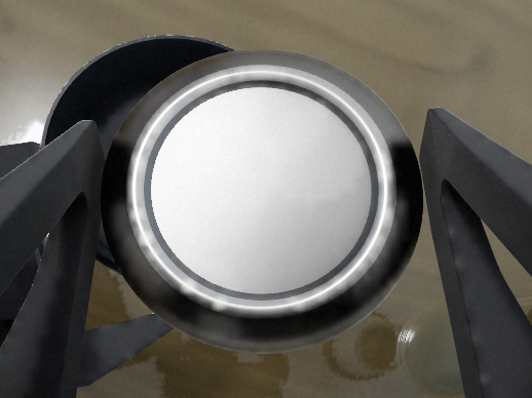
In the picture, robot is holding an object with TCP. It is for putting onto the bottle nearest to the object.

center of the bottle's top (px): [171, 150]
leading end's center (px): [261, 199]
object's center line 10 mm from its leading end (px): [261, 189]
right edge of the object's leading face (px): [418, 195]
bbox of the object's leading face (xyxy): [105, 59, 419, 352]
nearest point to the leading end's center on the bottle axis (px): [169, 142]
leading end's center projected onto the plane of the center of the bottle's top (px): [259, 205]
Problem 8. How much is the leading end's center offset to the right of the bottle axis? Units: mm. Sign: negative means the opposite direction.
19.5
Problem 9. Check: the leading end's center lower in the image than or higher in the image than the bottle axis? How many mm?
11.3 mm lower
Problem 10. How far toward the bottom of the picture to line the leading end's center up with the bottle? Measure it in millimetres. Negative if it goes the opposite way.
-11.3
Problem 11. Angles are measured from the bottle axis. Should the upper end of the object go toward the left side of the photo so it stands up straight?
No
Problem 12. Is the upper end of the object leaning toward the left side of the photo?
Yes
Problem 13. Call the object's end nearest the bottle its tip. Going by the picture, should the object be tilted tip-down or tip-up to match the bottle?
tip-down
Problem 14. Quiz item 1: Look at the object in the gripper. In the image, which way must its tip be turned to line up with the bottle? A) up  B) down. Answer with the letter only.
B
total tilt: 5°
